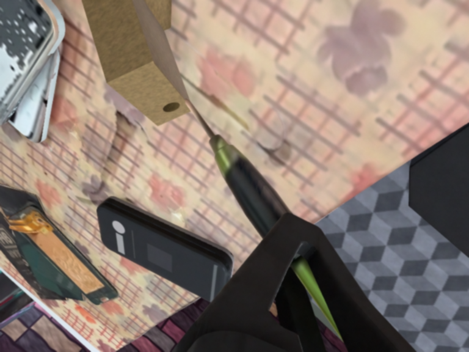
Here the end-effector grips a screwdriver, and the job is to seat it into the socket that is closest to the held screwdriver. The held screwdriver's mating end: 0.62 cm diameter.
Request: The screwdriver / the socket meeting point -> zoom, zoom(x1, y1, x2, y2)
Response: zoom(120, 50, 230, 160)
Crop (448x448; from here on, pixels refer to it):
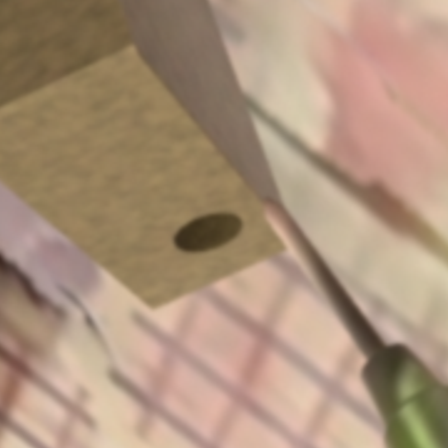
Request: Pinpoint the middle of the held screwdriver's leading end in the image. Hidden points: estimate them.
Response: (266, 199)
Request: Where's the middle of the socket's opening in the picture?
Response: (208, 232)
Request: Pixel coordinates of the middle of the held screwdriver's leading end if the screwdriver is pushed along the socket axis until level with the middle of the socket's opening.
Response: (260, 184)
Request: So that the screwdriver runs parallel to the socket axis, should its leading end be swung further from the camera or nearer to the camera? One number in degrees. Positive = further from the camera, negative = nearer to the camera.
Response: -14
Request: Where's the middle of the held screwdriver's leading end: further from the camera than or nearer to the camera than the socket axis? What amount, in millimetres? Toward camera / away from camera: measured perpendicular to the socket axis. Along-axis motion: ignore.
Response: nearer, 6 mm
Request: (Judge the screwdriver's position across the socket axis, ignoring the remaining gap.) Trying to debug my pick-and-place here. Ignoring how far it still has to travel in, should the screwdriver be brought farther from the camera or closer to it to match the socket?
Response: Farther
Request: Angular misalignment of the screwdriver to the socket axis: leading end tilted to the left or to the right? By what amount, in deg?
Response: left, 12°
